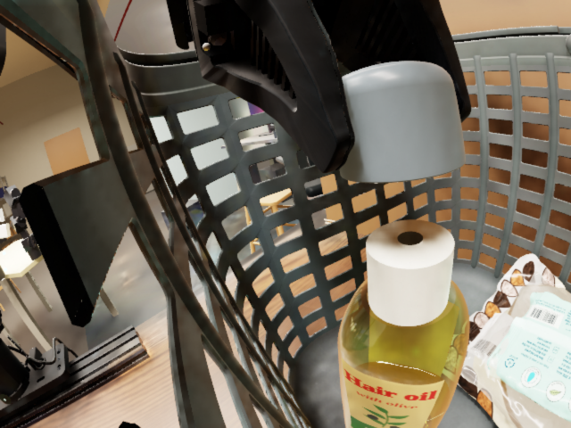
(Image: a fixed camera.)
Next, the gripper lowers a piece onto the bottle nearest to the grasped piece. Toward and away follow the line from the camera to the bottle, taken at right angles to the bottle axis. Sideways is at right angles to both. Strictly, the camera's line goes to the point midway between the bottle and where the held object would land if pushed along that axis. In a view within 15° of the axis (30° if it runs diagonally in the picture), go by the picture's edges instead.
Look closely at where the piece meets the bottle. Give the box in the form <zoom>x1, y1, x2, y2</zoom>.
<zoom>230, 20, 540, 330</zoom>
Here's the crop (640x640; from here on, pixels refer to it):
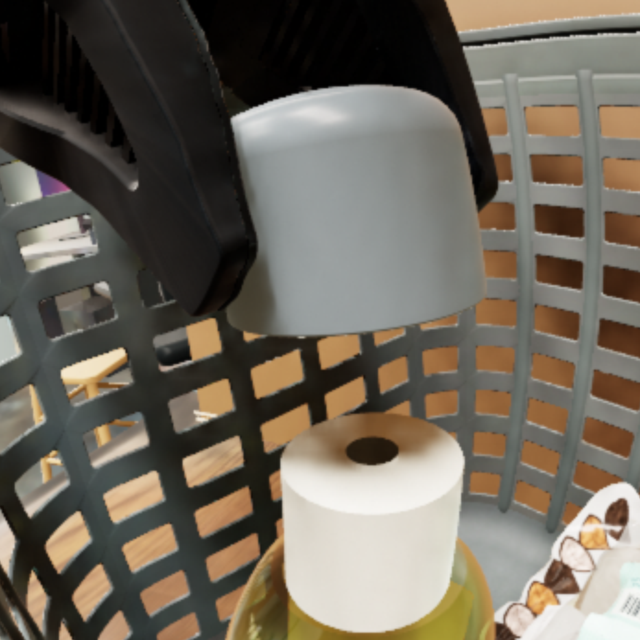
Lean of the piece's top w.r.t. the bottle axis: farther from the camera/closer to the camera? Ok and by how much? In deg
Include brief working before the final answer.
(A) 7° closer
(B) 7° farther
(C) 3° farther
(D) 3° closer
If it were straight, the piece would be seen about 75° from end-on
It's seen about 78° from end-on
Its top leans 78 - 75 = 3° farther from the camera, so its lower end points closer to the camera
Answer: C
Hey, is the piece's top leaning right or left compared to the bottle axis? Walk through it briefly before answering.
Lower end at x=356, y=299
20 mm back along its center line: x=328, y=142
If it were straight, that would be at x=336, y=141
The difference has a component of 8.2 px left
At about 8.04 px/mm, that's 8.2 / 8.04 = 1.0 mm
Its top leans asin(1.0 / 20) = 3° that way, so its lower end points right
Answer: Left
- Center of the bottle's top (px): x=372, y=450
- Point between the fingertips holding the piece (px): x=366, y=240
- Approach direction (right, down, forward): [0.22, 0.90, 0.38]
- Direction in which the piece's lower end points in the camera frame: [0.24, 0.92, 0.31]
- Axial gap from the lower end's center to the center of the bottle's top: 22.8 mm
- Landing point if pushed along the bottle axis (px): x=363, y=454
